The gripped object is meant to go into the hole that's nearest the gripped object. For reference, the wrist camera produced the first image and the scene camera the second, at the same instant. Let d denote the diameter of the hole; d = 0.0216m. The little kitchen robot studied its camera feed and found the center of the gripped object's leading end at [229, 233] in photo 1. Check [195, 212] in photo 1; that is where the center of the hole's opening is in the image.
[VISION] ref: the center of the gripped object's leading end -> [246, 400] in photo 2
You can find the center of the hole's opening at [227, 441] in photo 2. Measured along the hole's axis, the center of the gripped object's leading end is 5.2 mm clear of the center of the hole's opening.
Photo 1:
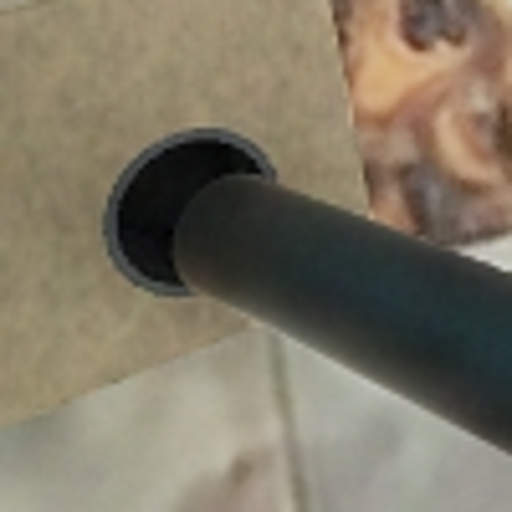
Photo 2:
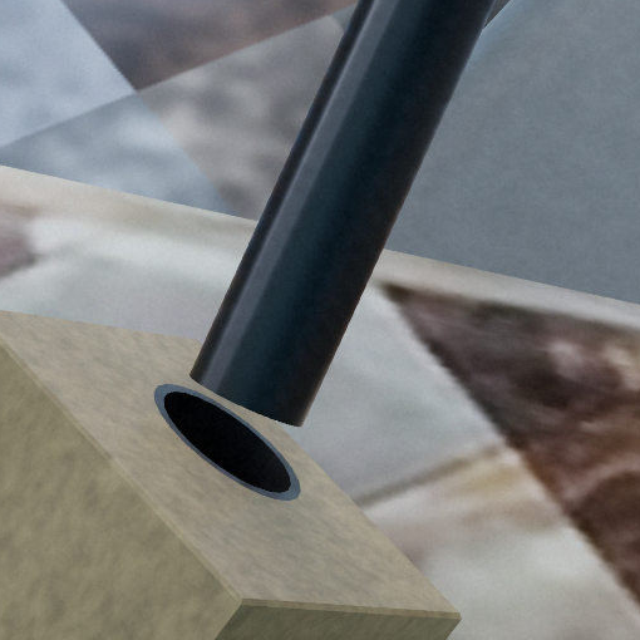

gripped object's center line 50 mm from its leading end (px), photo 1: [443, 328]
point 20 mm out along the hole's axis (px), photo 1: [226, 253]
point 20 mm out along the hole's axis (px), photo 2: [309, 332]
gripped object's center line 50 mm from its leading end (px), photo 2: [392, 76]
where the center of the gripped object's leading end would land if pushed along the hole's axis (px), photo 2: [224, 428]
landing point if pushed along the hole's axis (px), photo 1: [221, 223]
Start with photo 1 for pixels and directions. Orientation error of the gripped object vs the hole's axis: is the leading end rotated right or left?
left
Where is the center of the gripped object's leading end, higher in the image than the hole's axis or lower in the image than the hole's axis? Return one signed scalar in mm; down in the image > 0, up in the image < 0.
+2
